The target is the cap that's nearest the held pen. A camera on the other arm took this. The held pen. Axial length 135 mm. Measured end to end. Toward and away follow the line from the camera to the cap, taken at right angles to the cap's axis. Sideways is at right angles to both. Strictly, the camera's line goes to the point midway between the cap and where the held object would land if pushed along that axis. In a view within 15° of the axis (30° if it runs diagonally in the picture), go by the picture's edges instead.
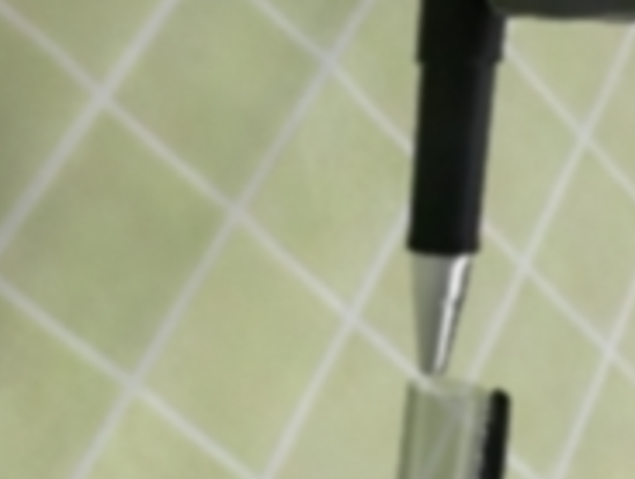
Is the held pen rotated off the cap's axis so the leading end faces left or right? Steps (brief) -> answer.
Leading end at (431,373)
30 mm back along its center line: (453,124)
If it were straight, that would be at (462,124)
The difference has a component of 8.7 px left
At about 9.17 px/mm, that's 8.7 / 9.17 = 0.9 mm
Its rear end leans asin(0.9 / 30) = 2° that way, so its leading end points right
Final answer: right
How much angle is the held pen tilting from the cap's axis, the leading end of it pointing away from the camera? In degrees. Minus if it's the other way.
4
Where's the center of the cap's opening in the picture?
(447,387)
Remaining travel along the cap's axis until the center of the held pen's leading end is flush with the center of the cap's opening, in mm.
1.5 mm
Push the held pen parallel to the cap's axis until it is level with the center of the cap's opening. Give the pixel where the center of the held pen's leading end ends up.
(429,385)
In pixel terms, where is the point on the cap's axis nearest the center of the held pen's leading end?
(448,375)
